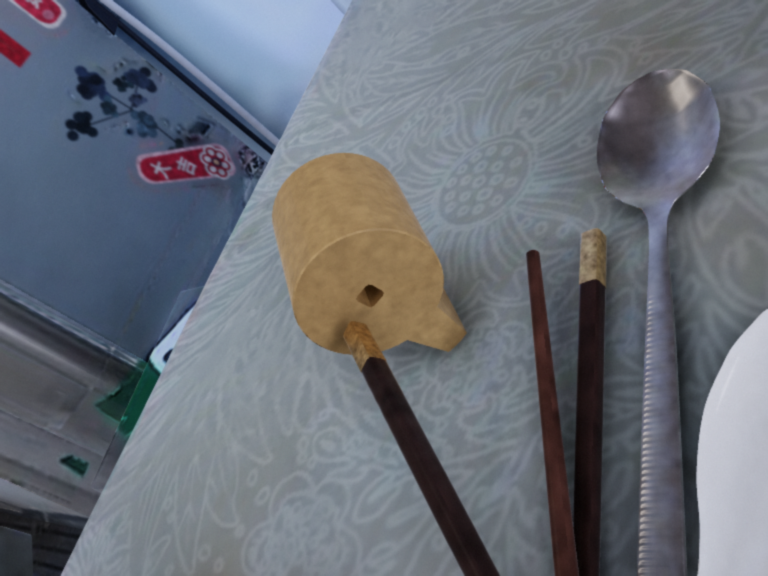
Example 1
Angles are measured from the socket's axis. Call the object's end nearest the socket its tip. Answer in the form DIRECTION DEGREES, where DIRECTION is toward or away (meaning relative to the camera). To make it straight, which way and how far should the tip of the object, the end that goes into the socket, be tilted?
toward 4

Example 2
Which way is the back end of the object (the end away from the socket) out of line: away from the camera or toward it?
Toward it

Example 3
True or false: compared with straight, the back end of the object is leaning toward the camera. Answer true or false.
true

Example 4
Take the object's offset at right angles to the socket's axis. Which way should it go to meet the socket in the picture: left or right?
Right

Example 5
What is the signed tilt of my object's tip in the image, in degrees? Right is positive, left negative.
-5°

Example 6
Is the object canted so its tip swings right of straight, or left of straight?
Left

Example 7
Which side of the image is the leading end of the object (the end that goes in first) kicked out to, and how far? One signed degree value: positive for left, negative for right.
5°

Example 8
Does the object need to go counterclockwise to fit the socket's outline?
No

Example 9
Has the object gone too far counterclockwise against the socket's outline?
Yes

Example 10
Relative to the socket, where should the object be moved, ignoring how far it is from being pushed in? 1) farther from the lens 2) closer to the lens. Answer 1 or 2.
2
